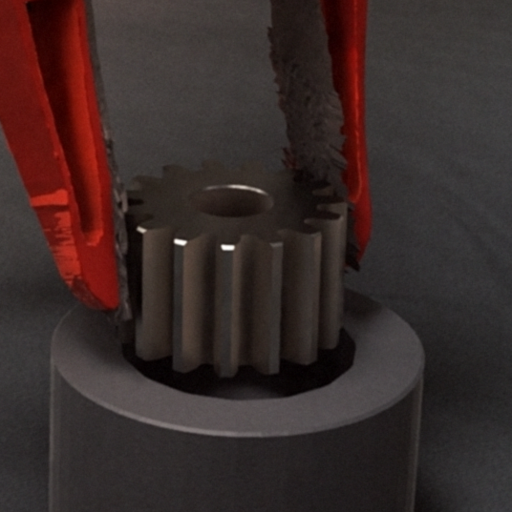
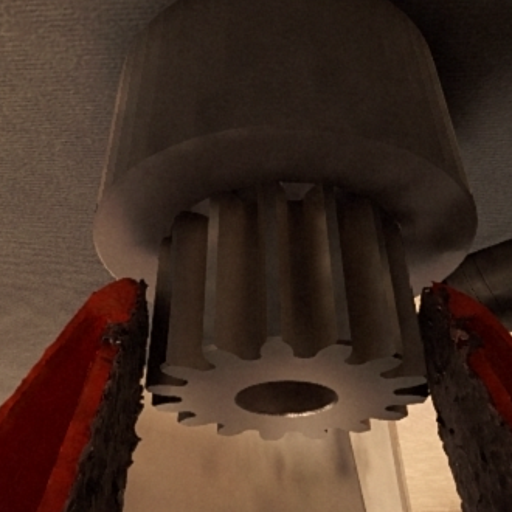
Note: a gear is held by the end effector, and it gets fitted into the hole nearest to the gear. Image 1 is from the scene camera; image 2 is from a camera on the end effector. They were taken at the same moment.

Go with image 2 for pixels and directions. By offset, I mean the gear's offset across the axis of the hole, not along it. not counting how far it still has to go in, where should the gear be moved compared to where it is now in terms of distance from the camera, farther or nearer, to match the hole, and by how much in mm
farther, 3.4 mm
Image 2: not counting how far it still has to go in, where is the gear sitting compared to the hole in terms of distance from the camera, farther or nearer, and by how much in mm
nearer, 3.4 mm
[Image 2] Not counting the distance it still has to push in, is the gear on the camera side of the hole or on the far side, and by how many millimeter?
On the camera side, 3.4 mm.
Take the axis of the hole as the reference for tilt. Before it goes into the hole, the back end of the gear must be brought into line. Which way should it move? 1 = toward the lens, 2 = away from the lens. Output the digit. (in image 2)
2
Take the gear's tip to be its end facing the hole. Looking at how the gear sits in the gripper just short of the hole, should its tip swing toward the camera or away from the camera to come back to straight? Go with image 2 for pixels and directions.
Its tip should swing 1.7° toward the camera.
